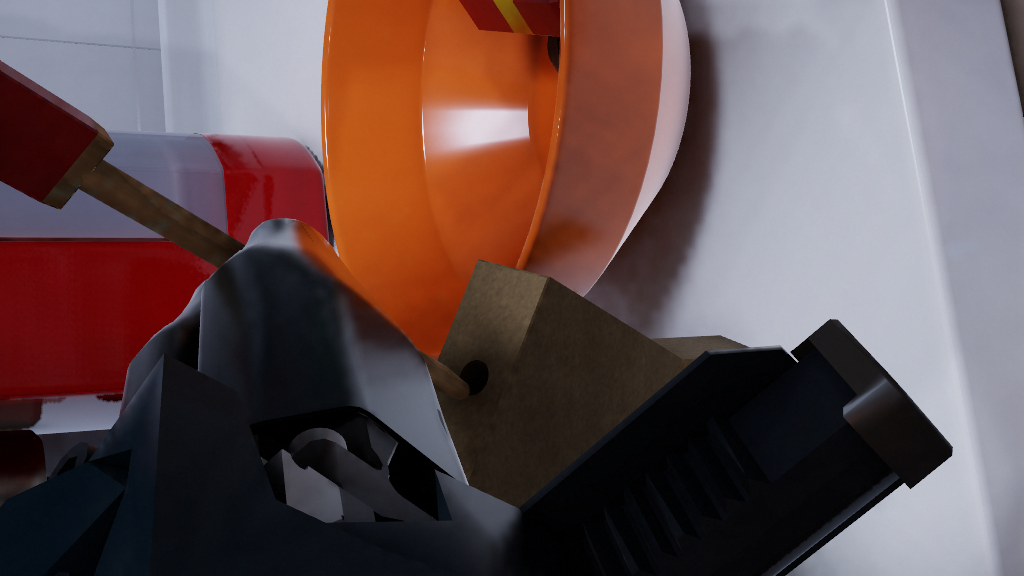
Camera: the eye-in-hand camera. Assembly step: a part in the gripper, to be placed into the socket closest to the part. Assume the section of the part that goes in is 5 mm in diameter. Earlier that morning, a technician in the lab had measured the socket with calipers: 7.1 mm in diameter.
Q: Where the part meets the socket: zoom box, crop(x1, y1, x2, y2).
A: crop(400, 330, 520, 450)
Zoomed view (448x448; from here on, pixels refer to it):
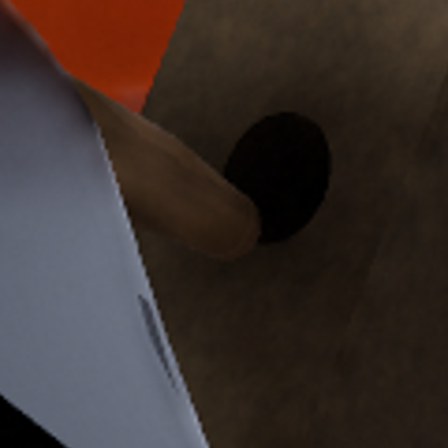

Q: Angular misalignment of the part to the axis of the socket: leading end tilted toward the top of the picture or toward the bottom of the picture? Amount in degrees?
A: down, 4.7 deg

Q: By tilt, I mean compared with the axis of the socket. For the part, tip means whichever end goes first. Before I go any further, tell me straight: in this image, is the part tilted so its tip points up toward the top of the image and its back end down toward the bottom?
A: No

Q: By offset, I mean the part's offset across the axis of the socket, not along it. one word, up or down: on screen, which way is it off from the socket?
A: down

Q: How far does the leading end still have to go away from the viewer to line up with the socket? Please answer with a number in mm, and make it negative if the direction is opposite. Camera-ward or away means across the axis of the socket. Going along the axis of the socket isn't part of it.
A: +1.0

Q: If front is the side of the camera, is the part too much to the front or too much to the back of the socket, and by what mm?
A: Too much to the front, 1.0 mm.

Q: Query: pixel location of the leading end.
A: [245, 236]

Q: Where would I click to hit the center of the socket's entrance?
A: [275, 177]

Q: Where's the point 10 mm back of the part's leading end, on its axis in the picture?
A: [130, 168]

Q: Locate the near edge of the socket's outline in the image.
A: [323, 198]

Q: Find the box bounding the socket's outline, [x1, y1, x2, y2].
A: [221, 111, 330, 244]

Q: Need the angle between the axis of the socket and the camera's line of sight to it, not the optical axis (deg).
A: 41.0 deg

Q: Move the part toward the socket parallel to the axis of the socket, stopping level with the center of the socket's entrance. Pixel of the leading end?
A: [263, 243]

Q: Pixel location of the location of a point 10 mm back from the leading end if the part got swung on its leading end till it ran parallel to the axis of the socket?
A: [124, 184]
